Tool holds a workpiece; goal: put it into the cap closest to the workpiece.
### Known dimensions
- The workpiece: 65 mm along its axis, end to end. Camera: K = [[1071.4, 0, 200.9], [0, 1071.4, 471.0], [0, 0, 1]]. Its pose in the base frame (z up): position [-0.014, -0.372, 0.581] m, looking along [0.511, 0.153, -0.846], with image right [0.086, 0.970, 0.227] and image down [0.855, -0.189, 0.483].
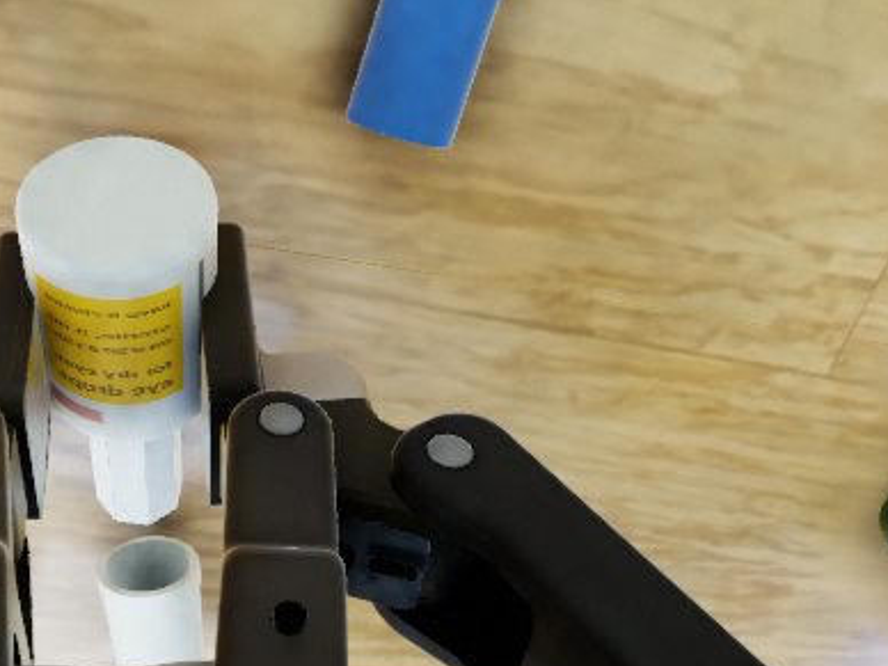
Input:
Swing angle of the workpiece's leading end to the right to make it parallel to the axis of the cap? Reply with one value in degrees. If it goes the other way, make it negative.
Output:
2
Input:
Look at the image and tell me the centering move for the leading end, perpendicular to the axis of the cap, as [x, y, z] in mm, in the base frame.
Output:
[0.0, 0.2, -6.0]
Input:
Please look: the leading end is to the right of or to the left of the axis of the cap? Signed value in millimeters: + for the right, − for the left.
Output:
0.4
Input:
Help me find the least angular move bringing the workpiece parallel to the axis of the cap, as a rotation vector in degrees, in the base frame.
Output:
[0, -24, -1]
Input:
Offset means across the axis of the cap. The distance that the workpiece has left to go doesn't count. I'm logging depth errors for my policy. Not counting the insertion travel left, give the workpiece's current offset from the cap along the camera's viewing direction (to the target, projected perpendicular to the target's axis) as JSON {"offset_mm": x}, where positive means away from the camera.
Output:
{"offset_mm": -6.0}
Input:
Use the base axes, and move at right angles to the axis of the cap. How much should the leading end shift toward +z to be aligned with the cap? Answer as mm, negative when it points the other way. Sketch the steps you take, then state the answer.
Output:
Move to the right ≈ -0.4 mm, along [0.00, 0.99, 0.11]
Move further from the camera ≈ 6.0 mm, along [0.00, 0.11, -0.99]
z: -0.4 × 0.11 + 6.0 × -0.99 = -6.0 mm
Final answer: -6.0
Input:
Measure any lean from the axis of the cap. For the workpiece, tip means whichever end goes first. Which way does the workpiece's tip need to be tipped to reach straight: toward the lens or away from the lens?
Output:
Toward the lens, by 24°.
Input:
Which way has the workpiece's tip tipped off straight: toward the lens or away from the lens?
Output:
Away from the lens, by 24°.
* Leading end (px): [139, 489]
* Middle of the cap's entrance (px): [147, 564]
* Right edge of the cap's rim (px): [190, 558]
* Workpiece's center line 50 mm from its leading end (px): [123, 281]
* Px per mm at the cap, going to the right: 5.3
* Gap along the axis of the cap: 20.5 mm
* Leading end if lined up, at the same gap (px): [135, 472]
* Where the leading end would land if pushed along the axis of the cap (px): [152, 583]
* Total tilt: 24 deg
